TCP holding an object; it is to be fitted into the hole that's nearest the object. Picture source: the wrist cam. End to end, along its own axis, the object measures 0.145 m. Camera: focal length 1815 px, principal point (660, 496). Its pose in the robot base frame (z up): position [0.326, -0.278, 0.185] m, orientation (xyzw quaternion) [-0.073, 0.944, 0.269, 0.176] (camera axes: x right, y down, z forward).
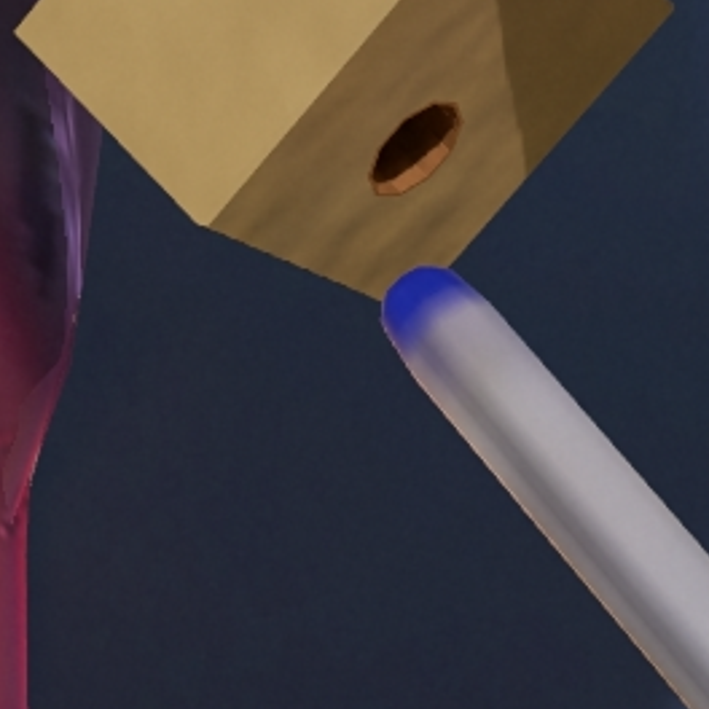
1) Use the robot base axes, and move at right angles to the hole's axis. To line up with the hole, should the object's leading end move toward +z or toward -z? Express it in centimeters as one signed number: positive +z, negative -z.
-0.57

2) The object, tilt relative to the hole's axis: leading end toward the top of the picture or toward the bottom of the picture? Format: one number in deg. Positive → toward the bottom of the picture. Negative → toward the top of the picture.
-4

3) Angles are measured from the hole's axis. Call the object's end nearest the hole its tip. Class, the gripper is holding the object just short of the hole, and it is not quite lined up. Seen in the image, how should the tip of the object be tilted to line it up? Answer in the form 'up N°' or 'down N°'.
down 4°

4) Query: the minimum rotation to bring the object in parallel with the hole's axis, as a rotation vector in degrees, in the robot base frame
[0, -3, 3]

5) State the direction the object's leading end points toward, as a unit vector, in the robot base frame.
[0.83, -0.44, -0.33]

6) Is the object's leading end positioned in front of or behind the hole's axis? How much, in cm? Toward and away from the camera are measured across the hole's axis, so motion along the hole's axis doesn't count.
In front, 0.05 cm
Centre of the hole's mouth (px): (416, 149)
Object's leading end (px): (408, 289)
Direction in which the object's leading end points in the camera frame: [-0.63, -0.73, 0.27]
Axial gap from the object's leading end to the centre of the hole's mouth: 0.90 cm
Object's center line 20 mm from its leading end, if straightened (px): (566, 449)
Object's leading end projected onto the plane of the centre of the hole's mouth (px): (341, 221)
